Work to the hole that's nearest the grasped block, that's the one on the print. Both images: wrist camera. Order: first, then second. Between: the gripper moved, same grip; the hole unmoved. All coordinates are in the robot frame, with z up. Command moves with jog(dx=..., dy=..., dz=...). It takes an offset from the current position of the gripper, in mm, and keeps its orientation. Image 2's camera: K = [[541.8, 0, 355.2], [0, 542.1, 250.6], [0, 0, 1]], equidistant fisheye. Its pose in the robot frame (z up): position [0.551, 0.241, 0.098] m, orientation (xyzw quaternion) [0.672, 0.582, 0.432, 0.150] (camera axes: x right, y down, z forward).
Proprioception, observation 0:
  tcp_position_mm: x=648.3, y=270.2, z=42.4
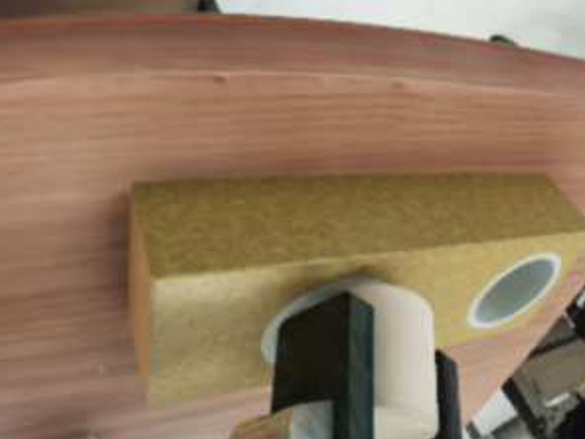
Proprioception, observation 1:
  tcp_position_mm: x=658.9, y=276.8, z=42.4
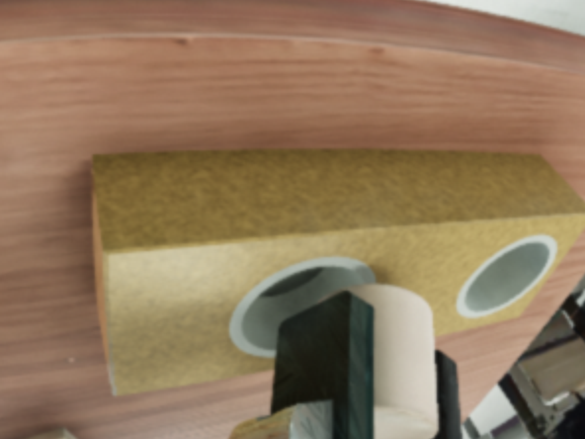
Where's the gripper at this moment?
x=658.9, y=276.8, z=42.4
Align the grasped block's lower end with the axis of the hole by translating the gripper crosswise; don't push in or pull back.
jog(dx=-1.3, dy=-14.5, dz=0.0)
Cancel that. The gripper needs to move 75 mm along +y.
jog(dx=0.0, dy=75.0, dz=0.0)
